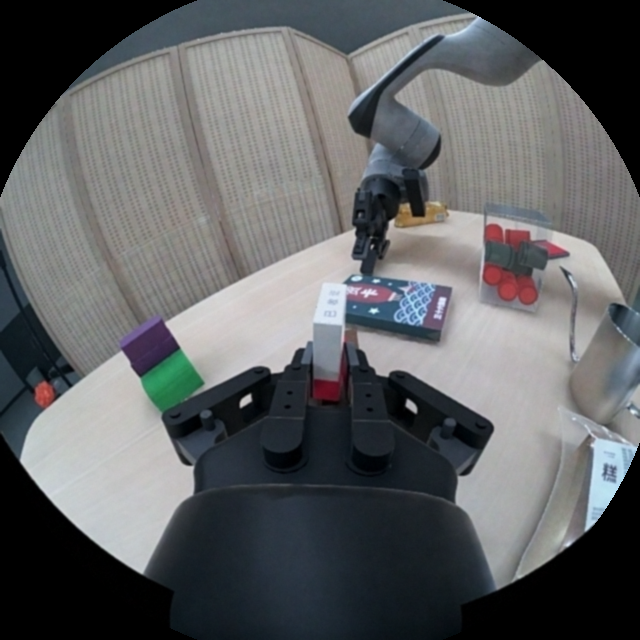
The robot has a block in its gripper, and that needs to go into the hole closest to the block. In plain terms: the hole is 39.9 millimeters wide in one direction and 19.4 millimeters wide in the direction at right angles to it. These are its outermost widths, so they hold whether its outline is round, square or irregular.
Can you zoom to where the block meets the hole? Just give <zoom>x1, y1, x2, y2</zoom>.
<zoom>220, 250, 400, 430</zoom>
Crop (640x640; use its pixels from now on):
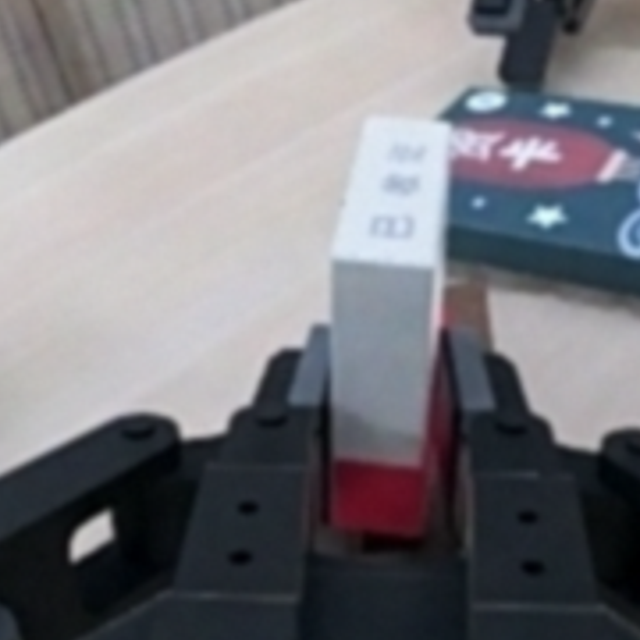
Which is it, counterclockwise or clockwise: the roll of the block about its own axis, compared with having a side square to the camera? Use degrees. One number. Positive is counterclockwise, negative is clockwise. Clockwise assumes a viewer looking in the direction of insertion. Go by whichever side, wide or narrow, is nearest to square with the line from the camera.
-6
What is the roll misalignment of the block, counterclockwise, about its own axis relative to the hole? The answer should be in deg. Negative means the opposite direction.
-7
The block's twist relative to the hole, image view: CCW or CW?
CW
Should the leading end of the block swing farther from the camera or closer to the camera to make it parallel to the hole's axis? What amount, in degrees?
closer, 10°
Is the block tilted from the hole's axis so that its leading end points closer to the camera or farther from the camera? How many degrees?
farther, 10°
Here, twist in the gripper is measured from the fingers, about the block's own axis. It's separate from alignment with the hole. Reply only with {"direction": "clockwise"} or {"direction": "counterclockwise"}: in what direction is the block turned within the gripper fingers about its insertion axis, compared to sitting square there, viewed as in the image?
{"direction": "clockwise"}
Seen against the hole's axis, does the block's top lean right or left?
right
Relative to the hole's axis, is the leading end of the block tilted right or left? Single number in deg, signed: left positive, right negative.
10
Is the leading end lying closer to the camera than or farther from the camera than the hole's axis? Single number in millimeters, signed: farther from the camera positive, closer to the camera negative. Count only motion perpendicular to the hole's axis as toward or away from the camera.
1
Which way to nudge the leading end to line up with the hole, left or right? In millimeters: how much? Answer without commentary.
right, 1 mm
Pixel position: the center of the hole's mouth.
(398, 471)
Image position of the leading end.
(387, 447)
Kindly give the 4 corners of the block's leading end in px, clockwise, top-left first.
(357, 369), (440, 378), (421, 537), (326, 525)
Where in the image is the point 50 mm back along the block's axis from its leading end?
(394, 261)
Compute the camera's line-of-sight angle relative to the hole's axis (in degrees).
41°
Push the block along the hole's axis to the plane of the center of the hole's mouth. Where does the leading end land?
(393, 470)
